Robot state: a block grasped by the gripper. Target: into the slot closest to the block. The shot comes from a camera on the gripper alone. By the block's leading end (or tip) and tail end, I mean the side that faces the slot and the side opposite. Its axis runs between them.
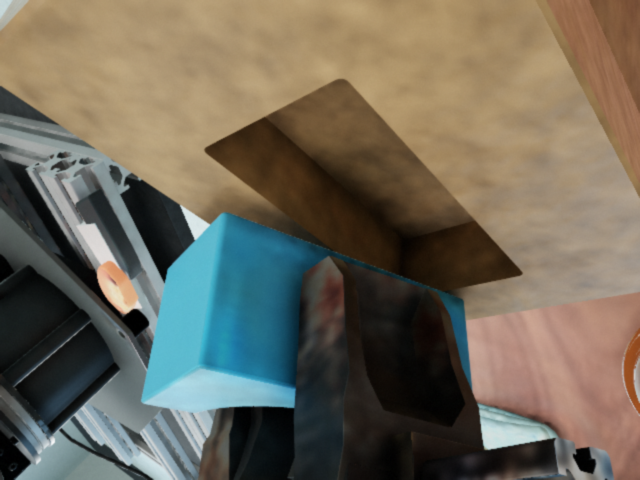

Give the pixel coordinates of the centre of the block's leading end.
(320, 284)
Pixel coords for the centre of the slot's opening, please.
(378, 218)
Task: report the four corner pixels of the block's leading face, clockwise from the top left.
(223, 209), (465, 299), (385, 335), (166, 268)
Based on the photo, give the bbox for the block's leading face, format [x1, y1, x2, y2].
[166, 209, 465, 335]
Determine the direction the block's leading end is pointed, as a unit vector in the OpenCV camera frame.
[0.04, -0.86, 0.51]
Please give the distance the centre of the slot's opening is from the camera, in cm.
10.9 cm
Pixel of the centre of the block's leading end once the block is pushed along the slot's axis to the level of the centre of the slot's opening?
(322, 268)
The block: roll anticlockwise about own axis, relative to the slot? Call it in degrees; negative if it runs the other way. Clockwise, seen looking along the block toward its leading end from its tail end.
17
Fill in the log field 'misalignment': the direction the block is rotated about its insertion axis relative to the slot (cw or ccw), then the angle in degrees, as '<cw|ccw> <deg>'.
ccw 17
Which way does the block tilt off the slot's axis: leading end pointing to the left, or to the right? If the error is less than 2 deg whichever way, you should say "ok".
Left
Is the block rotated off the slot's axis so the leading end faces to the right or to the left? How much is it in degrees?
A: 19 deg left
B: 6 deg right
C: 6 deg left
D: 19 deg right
C
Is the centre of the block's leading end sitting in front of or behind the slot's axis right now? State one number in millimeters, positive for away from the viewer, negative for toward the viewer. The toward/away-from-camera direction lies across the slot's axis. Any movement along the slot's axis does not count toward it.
23.4
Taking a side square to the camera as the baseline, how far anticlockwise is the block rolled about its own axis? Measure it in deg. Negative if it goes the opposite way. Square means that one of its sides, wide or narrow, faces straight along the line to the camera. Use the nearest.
-33
